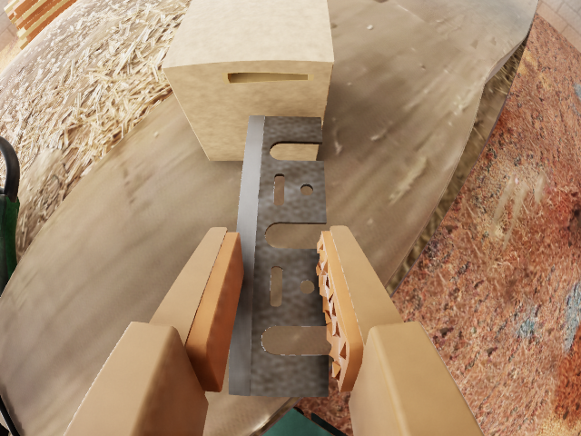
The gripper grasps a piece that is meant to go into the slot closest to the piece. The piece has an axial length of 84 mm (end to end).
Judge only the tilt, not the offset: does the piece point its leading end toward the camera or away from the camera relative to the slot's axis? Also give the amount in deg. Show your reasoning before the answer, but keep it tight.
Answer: If it were straight, the piece would be seen about 53° from end-on
It's seen about 47° from end-on
Its back end leans 53 - 47 = 6° toward the camera, so its leading end points away from the camera
Answer: 6° away
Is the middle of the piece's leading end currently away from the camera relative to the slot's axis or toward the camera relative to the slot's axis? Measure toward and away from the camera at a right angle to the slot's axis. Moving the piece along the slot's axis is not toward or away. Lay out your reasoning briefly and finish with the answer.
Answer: Leading end at [284, 117], slot at [267, 77]
Gap along the axis ≈ 10.0 mm
Pushed straight in, it lands at [285, 96]
Its miss has a component of 17.9 px away from the camera
Scale that way ≈ 1.9 px/mm
Offset = 17.9 / 1.9 = 9.4 mm
Answer: Away
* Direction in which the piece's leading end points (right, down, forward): [0.01, -0.92, 0.38]
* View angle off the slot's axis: 45°
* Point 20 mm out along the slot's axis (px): [262, 124]
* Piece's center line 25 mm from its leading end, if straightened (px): [282, 184]
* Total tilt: 6°
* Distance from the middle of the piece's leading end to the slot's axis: 11.6 mm
